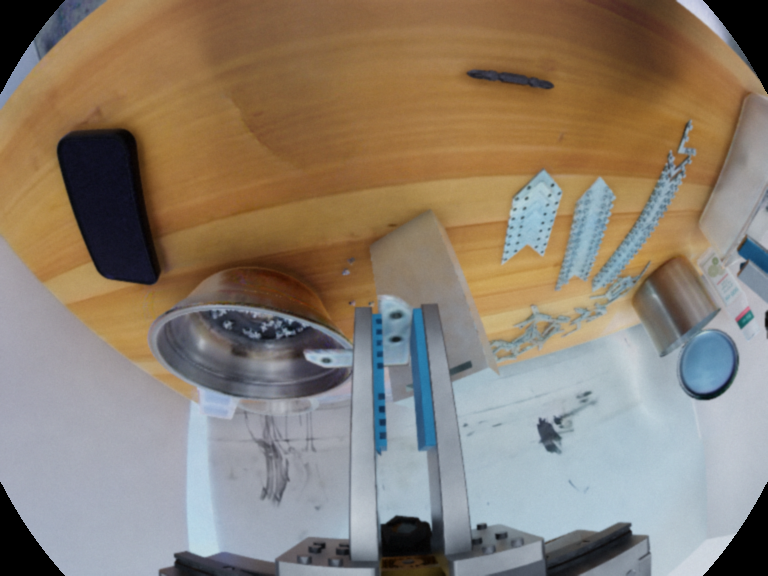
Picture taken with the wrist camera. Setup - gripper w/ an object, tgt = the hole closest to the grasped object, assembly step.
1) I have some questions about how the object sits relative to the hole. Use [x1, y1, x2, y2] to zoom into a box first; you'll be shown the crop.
[260, 230, 520, 490]
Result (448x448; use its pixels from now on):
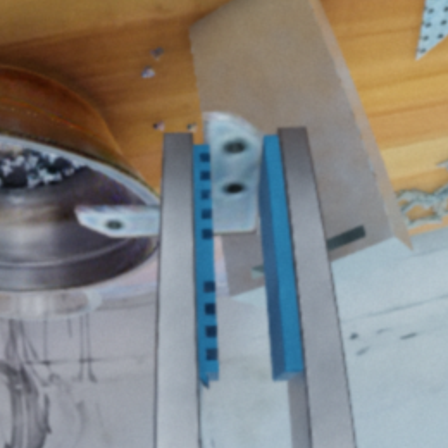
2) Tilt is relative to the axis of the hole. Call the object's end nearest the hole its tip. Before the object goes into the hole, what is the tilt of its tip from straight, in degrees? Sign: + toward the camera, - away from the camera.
+13.1°
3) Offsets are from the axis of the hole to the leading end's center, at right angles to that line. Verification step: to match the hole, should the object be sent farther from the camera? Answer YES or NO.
YES
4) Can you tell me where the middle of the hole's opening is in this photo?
(306, 253)
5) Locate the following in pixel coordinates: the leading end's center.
(257, 231)
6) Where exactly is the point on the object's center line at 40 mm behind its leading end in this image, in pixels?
(134, 171)
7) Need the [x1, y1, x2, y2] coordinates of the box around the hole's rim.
[250, 224, 366, 279]
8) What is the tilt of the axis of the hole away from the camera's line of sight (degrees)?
28.2 degrees
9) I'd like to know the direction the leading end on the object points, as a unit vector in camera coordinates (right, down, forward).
[0.72, 0.47, 0.52]
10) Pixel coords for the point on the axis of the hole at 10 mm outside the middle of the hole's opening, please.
(292, 246)
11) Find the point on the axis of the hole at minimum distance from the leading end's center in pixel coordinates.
(252, 226)
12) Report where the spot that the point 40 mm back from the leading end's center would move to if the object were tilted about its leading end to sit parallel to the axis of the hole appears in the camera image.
(158, 179)
